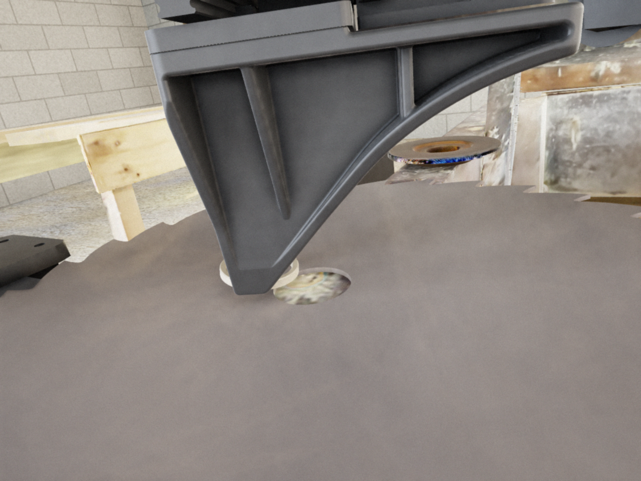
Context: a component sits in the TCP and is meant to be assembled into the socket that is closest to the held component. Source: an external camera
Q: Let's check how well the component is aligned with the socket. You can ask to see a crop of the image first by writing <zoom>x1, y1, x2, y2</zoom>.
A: <zoom>140, 190, 400, 450</zoom>
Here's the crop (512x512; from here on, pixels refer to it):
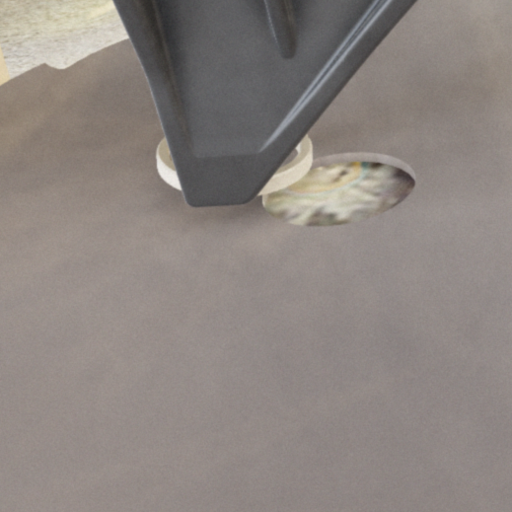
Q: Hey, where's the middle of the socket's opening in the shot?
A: [338, 186]
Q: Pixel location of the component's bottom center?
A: [235, 160]
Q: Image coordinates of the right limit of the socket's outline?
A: [414, 171]
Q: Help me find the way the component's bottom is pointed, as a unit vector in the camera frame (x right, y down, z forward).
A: [-0.02, 0.92, 0.39]
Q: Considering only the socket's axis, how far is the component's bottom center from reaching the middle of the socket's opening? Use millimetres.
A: 7.1 mm
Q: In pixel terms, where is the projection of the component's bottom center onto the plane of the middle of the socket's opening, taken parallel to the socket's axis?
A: [242, 192]
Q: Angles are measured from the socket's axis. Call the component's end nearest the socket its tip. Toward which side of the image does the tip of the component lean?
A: Left
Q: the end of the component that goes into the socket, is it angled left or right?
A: left
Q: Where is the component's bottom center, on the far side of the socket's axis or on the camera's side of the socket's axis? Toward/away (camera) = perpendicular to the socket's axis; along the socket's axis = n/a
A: far side
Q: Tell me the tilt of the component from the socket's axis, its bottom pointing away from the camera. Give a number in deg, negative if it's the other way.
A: +3
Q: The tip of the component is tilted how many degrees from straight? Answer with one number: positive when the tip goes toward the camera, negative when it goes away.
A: -3°
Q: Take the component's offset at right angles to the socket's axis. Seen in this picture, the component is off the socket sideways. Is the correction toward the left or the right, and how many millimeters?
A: Toward the right, 19.0 mm
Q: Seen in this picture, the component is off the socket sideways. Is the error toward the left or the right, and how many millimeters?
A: Toward the left, 19.0 mm
